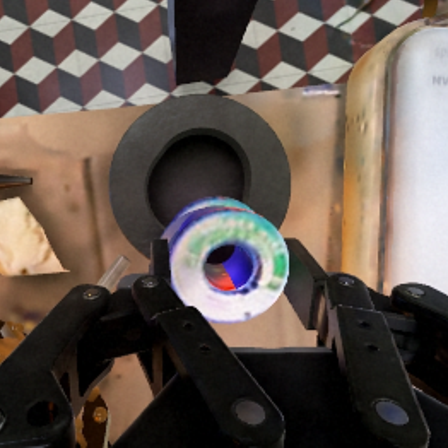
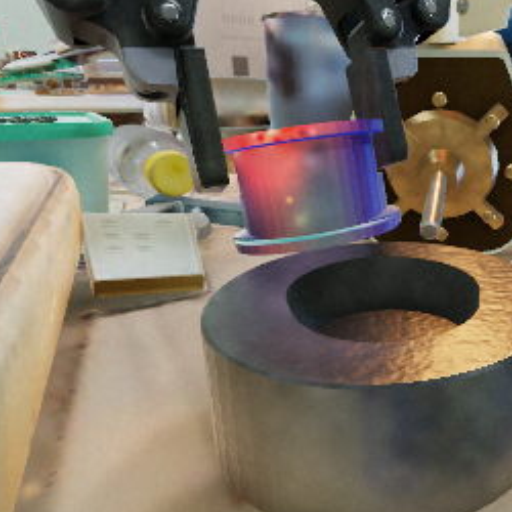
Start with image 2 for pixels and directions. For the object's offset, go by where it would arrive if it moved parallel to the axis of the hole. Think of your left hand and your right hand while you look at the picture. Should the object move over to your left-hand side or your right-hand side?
It should move over to the right-hand side.
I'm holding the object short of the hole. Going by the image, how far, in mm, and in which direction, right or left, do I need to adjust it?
19 mm, right
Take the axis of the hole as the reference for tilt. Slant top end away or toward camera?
toward
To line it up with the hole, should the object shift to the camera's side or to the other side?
the camera's side
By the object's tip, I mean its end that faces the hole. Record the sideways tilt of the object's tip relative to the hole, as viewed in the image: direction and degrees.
Right, 8.6°
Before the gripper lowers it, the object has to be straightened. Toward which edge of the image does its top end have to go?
Right
